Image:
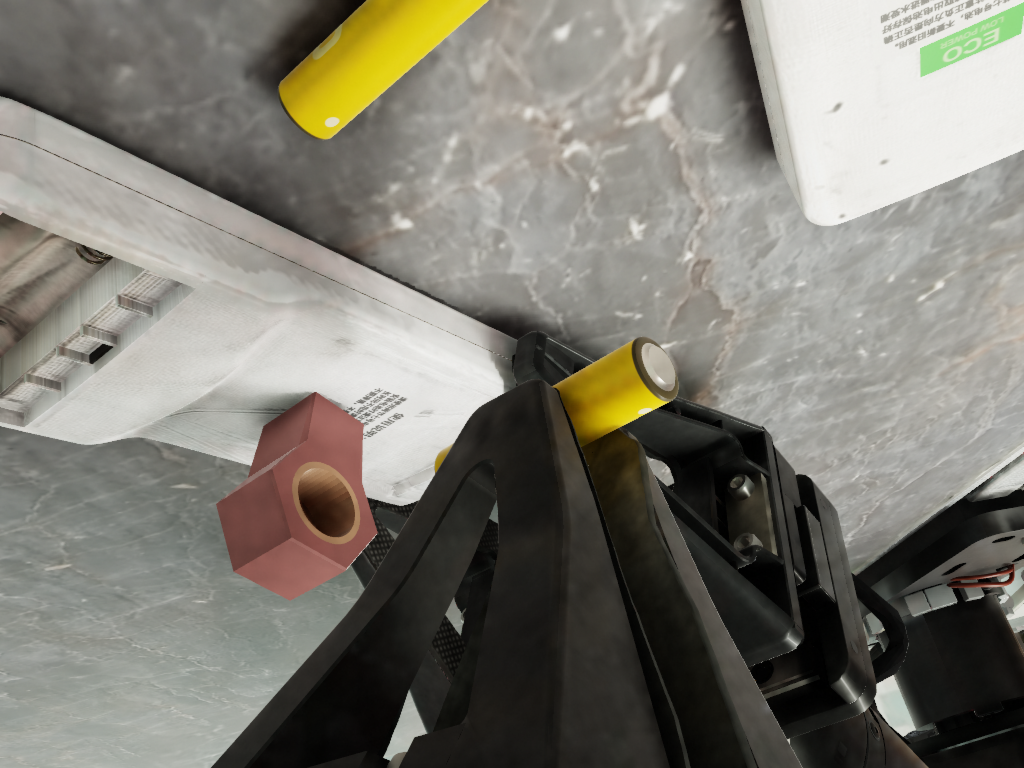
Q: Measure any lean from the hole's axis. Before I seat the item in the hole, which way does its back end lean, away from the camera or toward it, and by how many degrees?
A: Toward the camera, by 7 degrees.
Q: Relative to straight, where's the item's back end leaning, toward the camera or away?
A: It's leaning toward the camera.
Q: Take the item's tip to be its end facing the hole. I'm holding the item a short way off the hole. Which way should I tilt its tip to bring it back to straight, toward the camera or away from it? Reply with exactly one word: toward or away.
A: toward
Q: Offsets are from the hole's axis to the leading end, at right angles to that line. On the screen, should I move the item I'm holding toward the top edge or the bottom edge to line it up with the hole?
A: top
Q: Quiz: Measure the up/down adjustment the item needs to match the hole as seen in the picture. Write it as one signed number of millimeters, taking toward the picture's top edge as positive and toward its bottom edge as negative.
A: +7.2 mm
